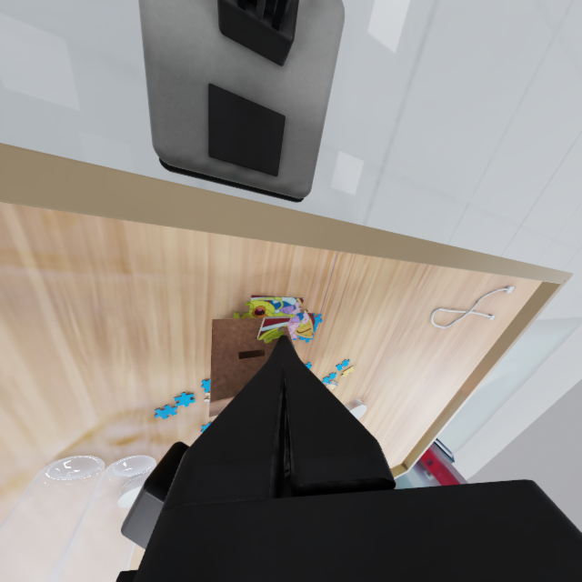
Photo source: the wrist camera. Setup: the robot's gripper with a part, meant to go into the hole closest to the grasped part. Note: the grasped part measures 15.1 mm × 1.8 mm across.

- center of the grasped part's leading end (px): (267,342)
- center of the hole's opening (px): (252,354)
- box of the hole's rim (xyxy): [238, 349, 265, 359]
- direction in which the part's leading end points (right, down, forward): [-0.31, 0.73, 0.61]
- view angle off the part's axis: 34 degrees
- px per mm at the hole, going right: 1.4
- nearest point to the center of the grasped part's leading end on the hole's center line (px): (257,337)
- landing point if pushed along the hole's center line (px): (260,358)
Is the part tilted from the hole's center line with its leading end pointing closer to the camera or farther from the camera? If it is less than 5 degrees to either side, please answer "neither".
neither
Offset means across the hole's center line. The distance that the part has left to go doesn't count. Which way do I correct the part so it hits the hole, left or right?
left
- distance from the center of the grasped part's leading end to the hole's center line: 7.0 mm
